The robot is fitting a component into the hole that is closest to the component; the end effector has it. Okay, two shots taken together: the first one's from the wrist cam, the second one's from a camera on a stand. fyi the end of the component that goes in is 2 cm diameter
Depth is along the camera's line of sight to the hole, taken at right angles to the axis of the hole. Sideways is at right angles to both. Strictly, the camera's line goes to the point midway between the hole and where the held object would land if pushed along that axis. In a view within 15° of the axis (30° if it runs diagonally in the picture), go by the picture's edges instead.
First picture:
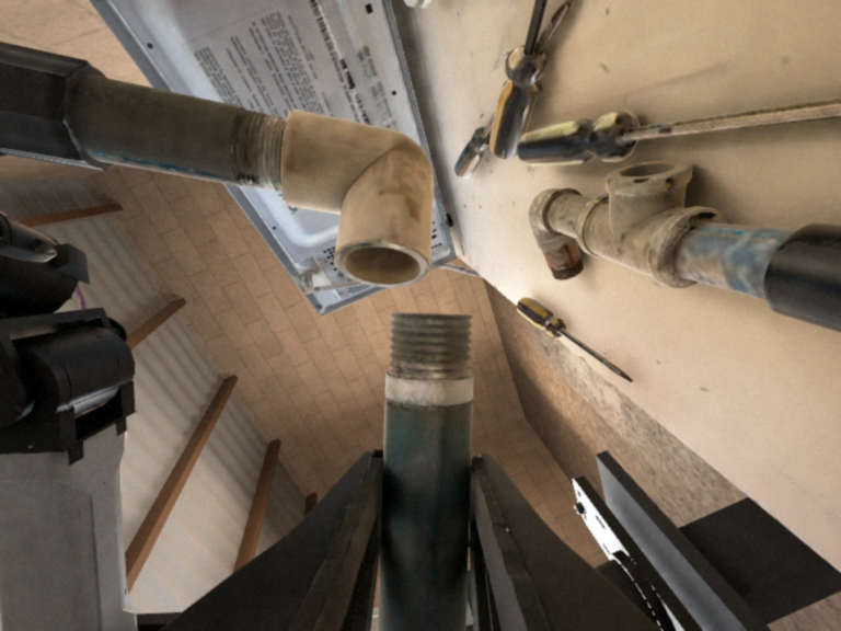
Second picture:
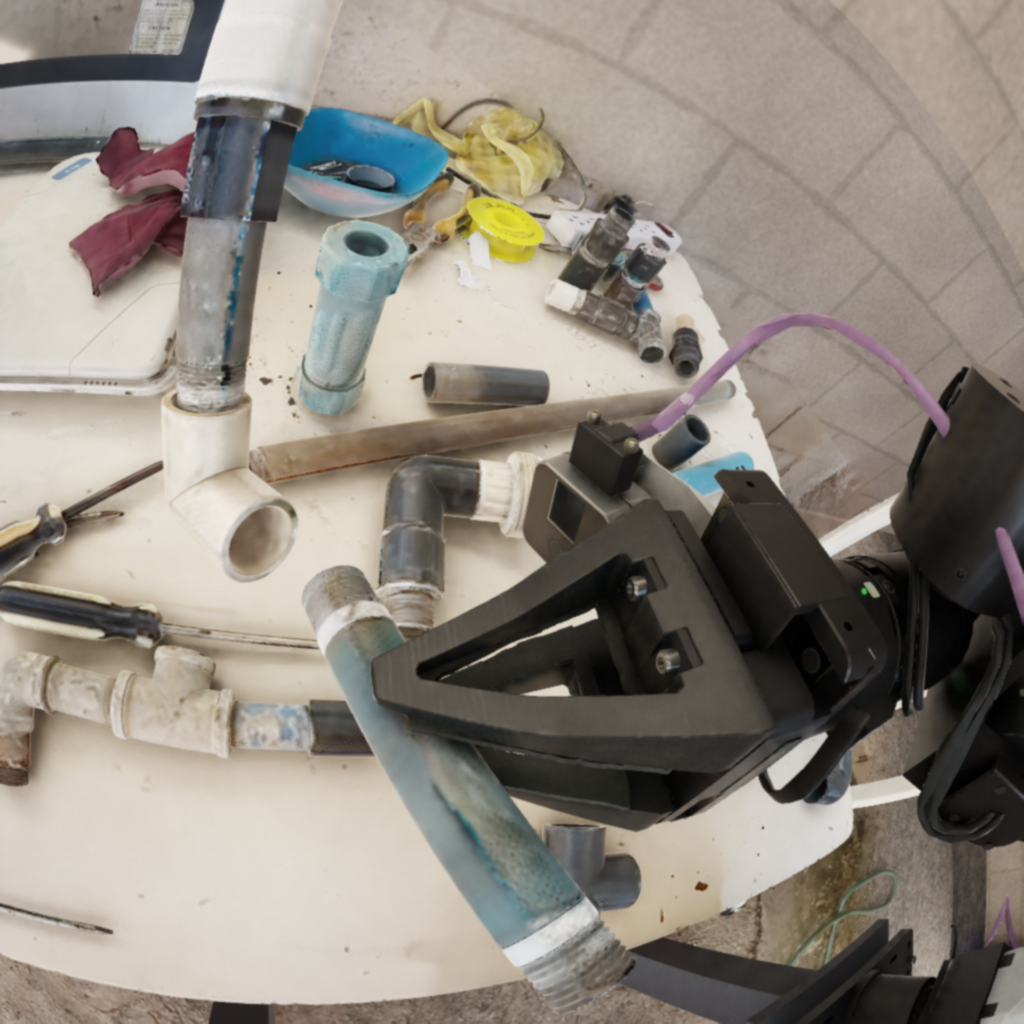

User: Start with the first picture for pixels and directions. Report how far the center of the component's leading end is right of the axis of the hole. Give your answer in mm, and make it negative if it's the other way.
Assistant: 13.6

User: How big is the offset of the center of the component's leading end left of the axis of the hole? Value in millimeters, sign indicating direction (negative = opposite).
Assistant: -13.6

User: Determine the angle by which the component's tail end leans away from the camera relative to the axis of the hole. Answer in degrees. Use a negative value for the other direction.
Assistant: 21

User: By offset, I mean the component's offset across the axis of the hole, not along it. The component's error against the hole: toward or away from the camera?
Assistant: Toward

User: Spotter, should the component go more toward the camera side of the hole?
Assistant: No

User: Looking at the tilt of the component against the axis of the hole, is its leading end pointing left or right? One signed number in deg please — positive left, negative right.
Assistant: 2

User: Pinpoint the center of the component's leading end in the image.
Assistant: (431, 313)

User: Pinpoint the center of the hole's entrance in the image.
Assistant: (382, 267)

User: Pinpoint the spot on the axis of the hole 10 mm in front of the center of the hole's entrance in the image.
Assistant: (379, 299)

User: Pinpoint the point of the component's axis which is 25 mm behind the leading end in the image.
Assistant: (428, 416)

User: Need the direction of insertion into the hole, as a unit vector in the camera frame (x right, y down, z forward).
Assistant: [0.05, -0.93, 0.36]

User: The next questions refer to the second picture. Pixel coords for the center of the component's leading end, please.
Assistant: (333, 590)

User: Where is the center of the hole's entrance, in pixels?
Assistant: (261, 541)

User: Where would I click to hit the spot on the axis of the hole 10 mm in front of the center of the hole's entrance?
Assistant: (282, 560)

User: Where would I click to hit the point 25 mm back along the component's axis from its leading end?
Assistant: (369, 657)

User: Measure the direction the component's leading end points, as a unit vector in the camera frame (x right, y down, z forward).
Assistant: [-0.56, -0.61, 0.56]

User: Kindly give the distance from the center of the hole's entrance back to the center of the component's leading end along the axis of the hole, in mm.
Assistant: 17.7

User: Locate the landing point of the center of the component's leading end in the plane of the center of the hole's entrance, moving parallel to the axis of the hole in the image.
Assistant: (295, 559)

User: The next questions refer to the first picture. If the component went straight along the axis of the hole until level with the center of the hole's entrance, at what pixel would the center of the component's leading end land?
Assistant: (433, 250)

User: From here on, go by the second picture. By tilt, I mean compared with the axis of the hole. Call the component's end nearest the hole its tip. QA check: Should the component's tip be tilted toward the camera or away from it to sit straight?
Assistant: The tip should be tilted 9° toward the camera.

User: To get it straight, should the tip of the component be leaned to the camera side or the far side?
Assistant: Lean it 9° to the camera side.
